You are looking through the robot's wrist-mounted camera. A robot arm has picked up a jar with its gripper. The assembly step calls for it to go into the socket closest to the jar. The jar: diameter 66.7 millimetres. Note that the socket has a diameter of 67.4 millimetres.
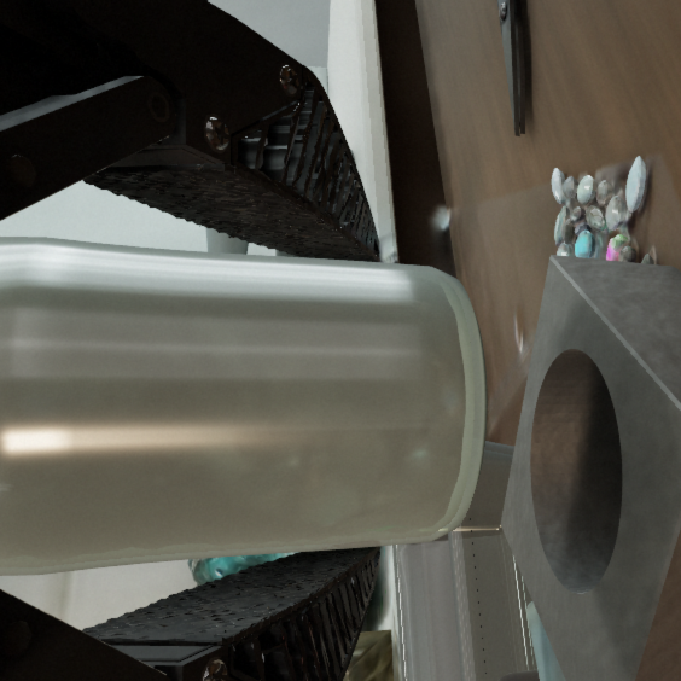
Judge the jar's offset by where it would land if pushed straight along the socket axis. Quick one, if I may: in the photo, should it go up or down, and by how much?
Down, 18 mm

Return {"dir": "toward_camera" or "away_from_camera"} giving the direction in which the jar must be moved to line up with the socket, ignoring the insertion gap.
{"dir": "away_from_camera"}
